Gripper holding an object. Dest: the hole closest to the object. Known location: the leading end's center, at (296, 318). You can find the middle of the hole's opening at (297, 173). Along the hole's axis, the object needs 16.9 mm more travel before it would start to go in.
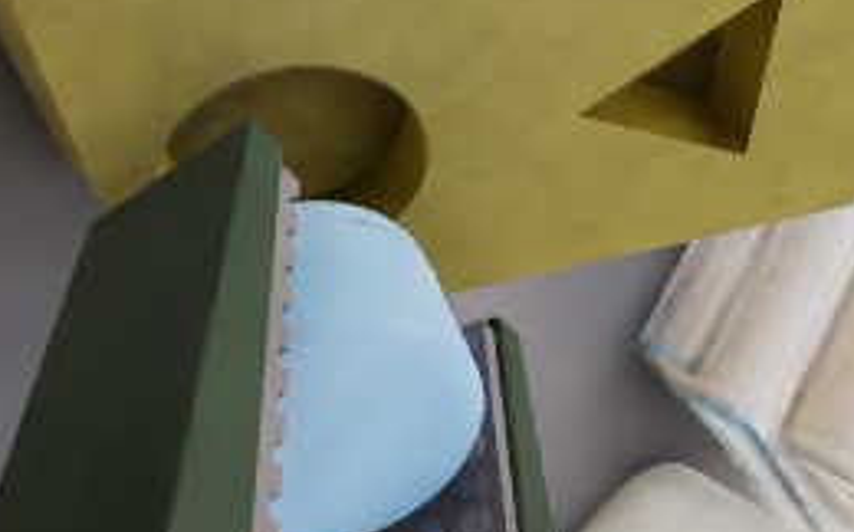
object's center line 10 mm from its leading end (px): (315, 382)
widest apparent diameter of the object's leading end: 289 px
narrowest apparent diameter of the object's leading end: 213 px
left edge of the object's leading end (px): (152, 354)
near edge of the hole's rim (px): (280, 67)
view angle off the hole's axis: 45 degrees
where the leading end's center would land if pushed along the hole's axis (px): (278, 208)
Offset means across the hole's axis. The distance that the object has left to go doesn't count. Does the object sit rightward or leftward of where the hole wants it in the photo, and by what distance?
Leftward, 3 mm
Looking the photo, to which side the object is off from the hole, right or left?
Left
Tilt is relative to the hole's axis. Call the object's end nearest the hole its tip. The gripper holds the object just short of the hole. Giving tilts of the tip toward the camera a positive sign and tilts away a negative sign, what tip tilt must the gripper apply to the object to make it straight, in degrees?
+11°
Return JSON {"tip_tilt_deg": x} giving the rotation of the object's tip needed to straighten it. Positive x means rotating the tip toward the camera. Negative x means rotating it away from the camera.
{"tip_tilt_deg": 11}
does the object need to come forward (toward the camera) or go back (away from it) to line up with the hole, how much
forward, 5 mm
